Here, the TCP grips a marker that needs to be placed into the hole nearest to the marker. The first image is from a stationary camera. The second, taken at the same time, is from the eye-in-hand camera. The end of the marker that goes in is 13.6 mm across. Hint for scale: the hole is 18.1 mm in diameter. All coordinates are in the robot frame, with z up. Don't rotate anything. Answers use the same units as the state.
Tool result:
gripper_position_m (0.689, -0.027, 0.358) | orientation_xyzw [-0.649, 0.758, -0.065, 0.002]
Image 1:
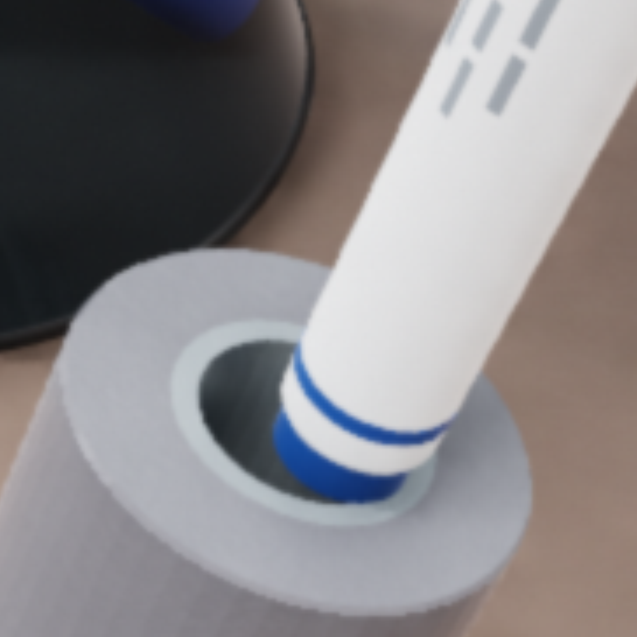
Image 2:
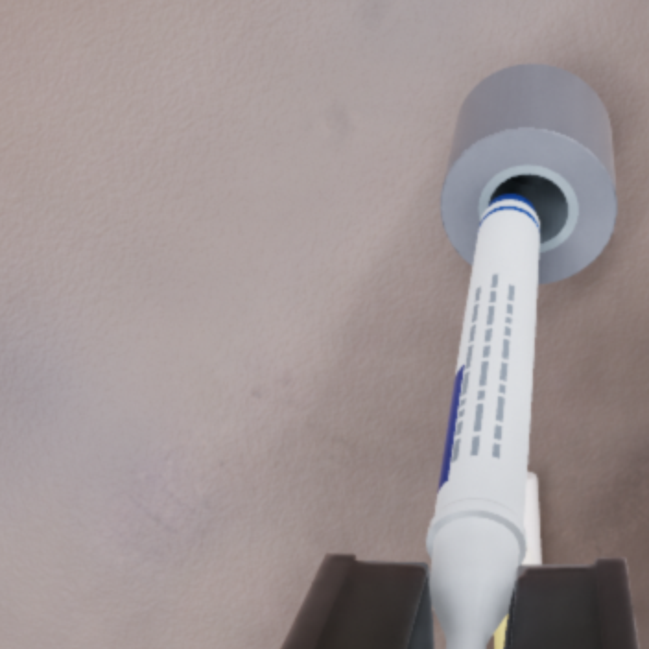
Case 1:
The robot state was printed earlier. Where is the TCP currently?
(0.689, -0.027, 0.358)
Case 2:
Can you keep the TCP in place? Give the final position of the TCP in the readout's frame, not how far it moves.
(0.689, -0.027, 0.358)
